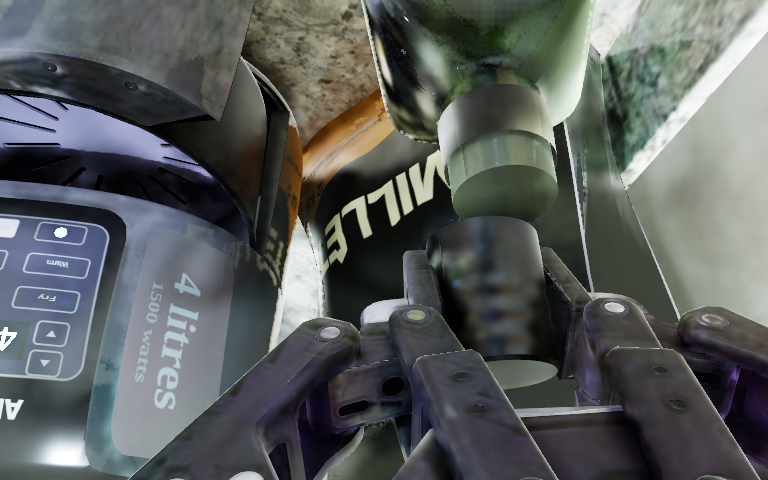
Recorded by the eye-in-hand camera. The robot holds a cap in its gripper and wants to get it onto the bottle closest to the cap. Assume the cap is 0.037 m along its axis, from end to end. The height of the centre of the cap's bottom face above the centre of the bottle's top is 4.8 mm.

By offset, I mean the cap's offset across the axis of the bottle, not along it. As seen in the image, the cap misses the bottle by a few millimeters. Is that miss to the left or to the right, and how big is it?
To the left, 8.0 mm

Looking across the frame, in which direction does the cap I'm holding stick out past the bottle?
To the left.

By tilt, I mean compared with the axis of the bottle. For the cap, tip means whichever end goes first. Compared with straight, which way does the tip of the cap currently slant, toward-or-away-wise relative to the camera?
Toward the camera

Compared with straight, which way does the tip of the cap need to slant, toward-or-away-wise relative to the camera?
Away from the camera

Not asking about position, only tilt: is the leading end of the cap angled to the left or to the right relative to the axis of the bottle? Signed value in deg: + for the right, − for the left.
0

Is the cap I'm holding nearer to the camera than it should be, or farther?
It's farther than it should be.

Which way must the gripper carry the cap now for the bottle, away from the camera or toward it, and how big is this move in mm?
Toward the camera, 12.8 mm.

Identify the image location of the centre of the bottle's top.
(504, 198)

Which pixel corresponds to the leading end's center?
(481, 243)

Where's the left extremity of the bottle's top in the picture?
(452, 206)

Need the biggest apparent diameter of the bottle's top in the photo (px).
106

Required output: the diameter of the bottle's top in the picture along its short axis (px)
61

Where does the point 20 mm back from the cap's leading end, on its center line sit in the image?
(489, 311)

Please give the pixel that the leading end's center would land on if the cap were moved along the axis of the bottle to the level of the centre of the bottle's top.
(479, 229)
